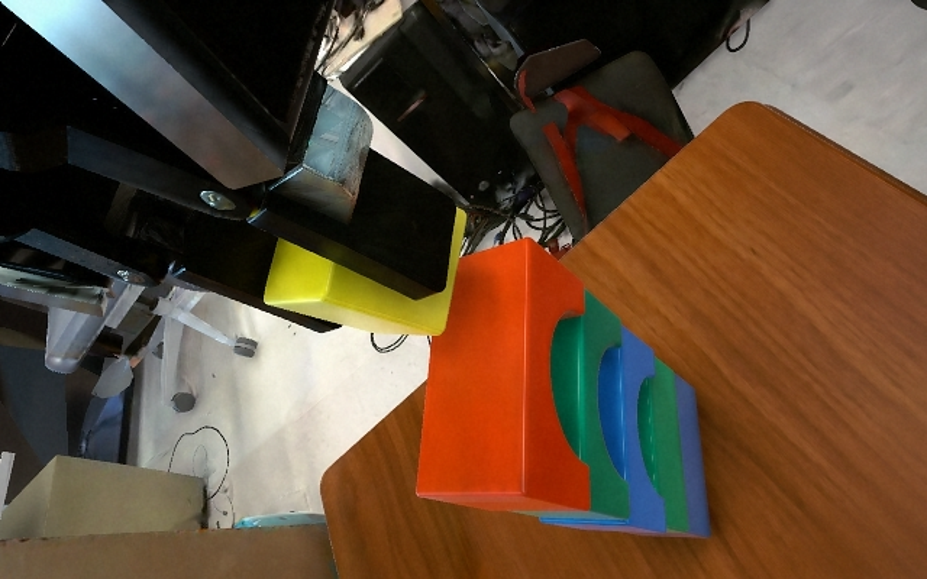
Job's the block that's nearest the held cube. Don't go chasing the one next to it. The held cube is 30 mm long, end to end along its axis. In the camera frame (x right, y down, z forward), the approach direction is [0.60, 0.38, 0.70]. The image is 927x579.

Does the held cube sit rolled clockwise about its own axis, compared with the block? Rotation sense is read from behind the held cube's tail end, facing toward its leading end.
yes

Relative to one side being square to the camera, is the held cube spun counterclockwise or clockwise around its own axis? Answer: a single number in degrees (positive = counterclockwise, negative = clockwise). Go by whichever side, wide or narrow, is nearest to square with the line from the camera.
14

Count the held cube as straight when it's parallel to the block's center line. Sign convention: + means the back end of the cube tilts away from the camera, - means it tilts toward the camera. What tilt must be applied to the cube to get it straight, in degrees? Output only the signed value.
-5

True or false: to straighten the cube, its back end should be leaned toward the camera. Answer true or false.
true

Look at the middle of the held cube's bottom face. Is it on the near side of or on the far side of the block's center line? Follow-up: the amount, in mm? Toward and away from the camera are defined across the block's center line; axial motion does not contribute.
far side, 15.2 mm

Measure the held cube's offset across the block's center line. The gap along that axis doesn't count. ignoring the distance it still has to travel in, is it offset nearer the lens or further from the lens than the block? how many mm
further from the lens, 15.2 mm

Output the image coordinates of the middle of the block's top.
x=473, y=360

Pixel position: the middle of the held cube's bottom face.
x=418, y=275

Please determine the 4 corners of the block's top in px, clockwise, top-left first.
x=436, y=263, x=529, y=233, x=525, y=496, x=413, y=497

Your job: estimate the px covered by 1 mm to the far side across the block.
3.2

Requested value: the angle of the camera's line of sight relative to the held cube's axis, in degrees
56 degrees

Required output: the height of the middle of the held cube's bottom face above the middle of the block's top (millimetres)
14.3 mm

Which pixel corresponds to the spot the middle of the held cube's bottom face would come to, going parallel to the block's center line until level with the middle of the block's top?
x=456, y=298
